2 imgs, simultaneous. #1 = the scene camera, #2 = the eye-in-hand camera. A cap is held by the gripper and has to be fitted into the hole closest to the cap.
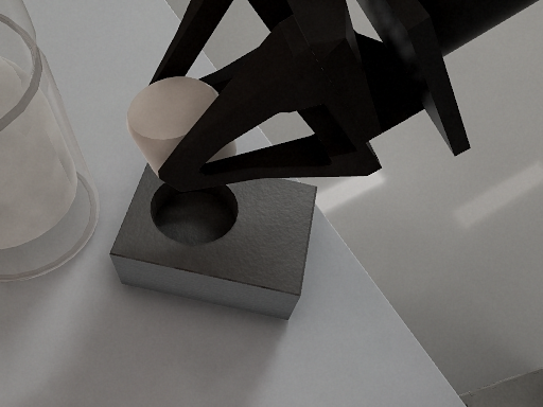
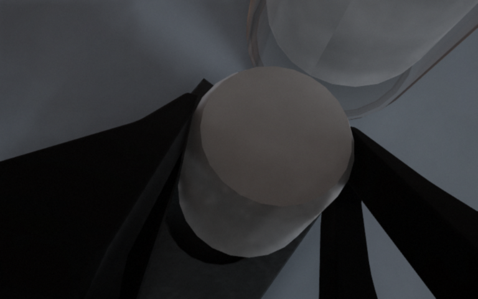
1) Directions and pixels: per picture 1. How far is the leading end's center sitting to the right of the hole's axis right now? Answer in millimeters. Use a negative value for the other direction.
0.3
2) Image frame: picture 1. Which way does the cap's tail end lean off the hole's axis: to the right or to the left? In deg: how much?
15 deg left
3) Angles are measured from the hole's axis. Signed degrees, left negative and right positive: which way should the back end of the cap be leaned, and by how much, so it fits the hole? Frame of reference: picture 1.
+15°
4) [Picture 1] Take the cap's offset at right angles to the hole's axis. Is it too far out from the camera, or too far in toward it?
Too far out from the camera, 4.6 mm.
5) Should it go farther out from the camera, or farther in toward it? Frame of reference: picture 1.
Farther in toward the camera, 4.6 mm.
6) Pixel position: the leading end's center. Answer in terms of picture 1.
(193, 153)
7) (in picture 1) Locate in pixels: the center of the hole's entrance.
(194, 207)
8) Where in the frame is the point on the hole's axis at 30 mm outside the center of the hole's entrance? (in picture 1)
(193, 172)
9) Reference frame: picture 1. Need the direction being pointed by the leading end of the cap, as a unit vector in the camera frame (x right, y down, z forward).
[0.13, 0.52, 0.85]
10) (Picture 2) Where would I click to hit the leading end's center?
(248, 186)
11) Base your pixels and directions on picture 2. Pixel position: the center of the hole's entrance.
(224, 200)
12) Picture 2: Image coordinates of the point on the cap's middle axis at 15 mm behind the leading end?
(261, 161)
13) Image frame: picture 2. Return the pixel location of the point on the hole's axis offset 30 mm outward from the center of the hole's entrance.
(230, 185)
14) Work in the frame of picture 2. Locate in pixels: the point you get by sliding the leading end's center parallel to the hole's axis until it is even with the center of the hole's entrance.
(236, 205)
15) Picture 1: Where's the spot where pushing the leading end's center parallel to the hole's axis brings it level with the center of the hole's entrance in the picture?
(195, 199)
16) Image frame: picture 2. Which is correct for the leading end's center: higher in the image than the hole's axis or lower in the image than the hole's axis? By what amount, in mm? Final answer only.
1.8 mm lower
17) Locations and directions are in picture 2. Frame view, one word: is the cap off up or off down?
down
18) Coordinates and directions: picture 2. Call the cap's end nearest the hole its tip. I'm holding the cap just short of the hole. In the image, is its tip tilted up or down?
Down
